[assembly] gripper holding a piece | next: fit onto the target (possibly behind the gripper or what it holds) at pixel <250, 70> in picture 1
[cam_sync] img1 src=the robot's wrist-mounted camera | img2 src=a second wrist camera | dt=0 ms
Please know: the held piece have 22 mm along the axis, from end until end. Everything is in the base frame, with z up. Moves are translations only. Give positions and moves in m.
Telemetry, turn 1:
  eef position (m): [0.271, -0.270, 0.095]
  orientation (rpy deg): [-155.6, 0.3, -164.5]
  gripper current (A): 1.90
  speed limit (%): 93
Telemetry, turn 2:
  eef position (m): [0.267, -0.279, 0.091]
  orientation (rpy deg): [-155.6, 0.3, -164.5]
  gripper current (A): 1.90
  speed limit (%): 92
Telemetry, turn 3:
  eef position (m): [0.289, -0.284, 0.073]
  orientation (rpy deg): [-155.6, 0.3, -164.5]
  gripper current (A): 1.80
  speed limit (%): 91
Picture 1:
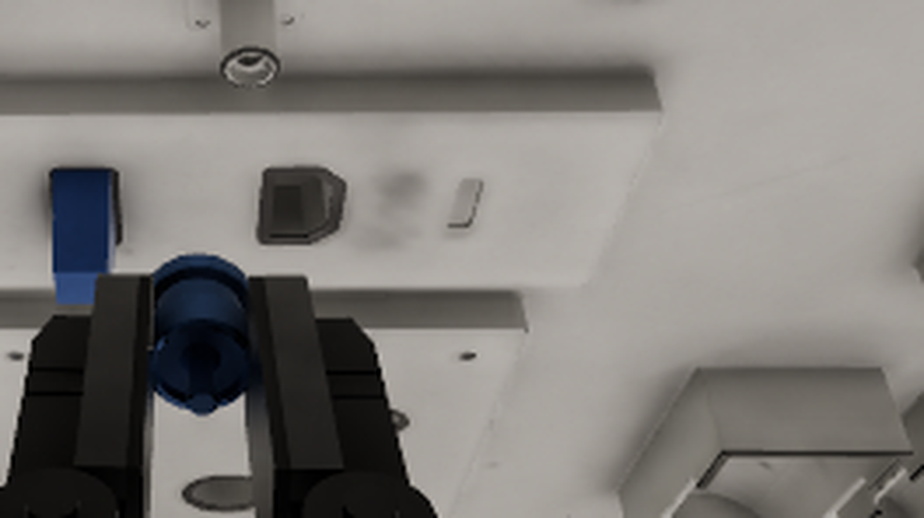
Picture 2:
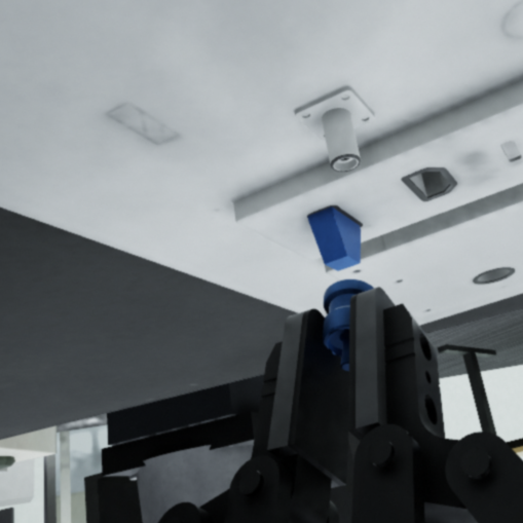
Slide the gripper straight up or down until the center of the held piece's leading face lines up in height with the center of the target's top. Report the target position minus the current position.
[0.000, 0.000, -0.035]
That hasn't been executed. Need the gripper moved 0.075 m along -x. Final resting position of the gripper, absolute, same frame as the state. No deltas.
[0.214, -0.284, 0.073]
